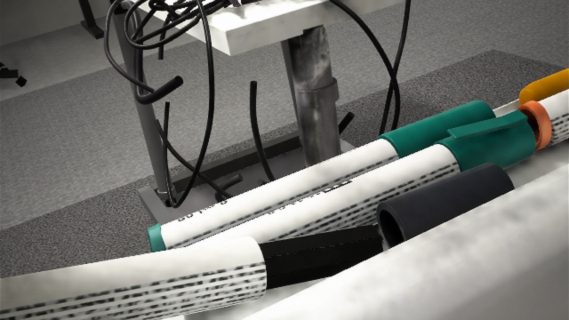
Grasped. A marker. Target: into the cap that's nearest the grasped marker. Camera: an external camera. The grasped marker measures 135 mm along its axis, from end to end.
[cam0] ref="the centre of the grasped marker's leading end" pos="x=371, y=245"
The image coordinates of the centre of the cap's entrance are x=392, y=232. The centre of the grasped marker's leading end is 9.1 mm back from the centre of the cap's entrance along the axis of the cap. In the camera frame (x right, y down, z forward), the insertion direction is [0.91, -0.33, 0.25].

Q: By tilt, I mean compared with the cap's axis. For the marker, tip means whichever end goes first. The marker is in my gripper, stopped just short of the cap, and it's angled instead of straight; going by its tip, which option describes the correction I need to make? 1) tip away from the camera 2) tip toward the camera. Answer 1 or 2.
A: 2
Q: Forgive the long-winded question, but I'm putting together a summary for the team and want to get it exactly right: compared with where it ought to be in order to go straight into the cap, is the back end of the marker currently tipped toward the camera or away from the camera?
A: Toward
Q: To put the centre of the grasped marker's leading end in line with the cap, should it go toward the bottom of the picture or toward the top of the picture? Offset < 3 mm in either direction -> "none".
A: none
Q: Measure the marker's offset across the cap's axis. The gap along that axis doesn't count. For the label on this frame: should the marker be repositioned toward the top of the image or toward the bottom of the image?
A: Top
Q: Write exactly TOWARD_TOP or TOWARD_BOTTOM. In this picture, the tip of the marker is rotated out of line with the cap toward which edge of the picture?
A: TOWARD_BOTTOM
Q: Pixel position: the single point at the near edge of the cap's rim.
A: x=401, y=228
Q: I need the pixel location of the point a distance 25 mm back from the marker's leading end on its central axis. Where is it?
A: x=297, y=259
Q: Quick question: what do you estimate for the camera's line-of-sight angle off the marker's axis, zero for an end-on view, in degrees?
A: 60 deg
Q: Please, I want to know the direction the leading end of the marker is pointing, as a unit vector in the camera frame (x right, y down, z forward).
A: [0.91, -0.11, 0.40]
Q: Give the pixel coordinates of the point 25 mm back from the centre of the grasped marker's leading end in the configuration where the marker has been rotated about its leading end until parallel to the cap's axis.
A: x=297, y=276
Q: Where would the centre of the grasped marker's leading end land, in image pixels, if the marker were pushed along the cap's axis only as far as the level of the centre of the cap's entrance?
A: x=397, y=234
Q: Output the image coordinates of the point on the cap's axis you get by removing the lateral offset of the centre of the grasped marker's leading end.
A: x=367, y=242
